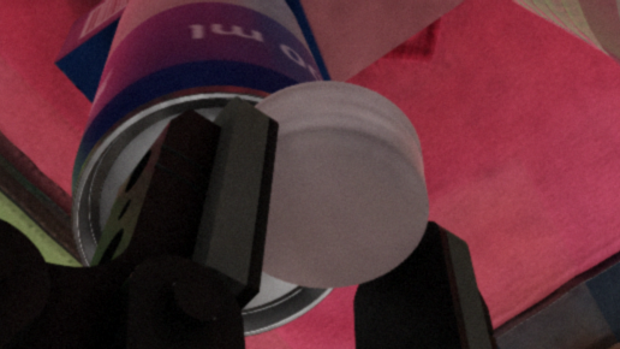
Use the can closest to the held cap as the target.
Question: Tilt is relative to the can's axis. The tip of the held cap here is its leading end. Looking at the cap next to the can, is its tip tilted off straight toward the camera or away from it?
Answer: Its tip is tilted off toward the camera.
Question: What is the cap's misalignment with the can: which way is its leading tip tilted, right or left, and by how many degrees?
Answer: Right, 10 degrees
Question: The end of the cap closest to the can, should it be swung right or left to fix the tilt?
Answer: It should be swung left.
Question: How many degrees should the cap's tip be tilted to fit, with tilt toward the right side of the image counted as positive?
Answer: -10°
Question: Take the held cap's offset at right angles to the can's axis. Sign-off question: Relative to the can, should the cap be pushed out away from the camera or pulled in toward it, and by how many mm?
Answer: Out away from the camera, 10.4 mm
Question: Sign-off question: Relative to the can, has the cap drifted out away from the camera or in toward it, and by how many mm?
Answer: In toward the camera, 10.4 mm
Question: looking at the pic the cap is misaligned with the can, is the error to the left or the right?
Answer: to the right
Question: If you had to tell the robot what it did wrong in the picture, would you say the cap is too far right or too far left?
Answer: I'd say it's too far right.
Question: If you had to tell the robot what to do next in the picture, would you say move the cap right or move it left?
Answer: I'd say move it left.
